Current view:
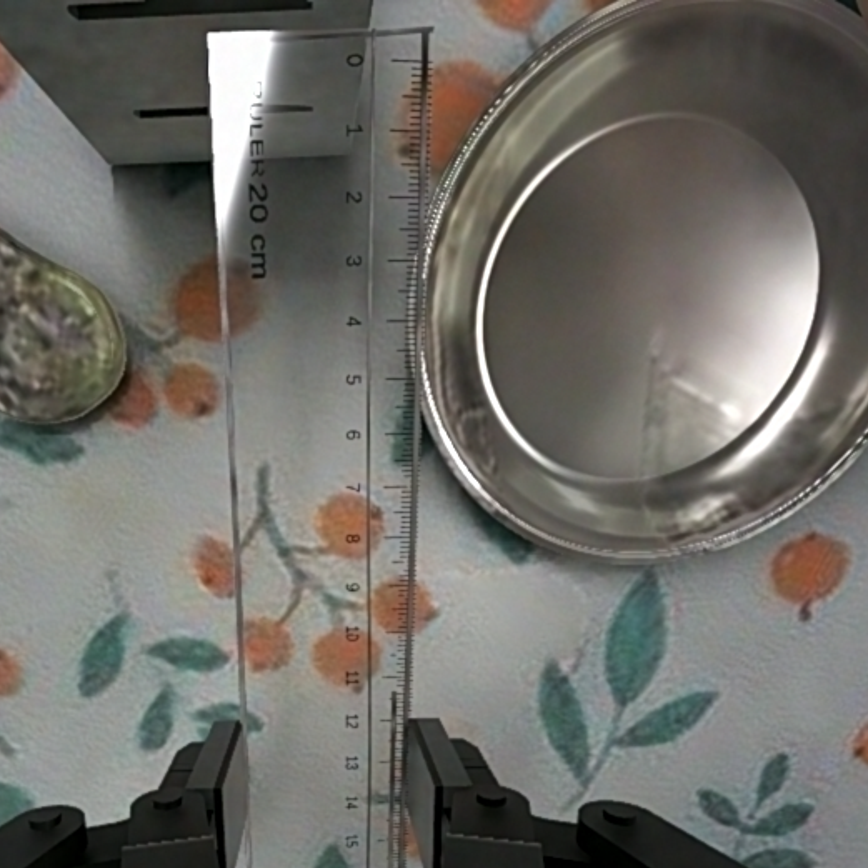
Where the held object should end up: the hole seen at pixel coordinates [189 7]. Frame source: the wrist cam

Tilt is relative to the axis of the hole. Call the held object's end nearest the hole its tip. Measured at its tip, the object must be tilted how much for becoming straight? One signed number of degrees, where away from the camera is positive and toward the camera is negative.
-2°
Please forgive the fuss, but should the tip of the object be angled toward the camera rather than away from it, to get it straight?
Yes
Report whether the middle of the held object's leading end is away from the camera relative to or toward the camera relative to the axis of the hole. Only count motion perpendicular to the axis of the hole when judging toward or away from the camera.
toward
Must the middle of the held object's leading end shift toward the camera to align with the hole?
no
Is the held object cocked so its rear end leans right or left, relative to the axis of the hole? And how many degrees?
left, 1°
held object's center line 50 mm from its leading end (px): (322, 355)
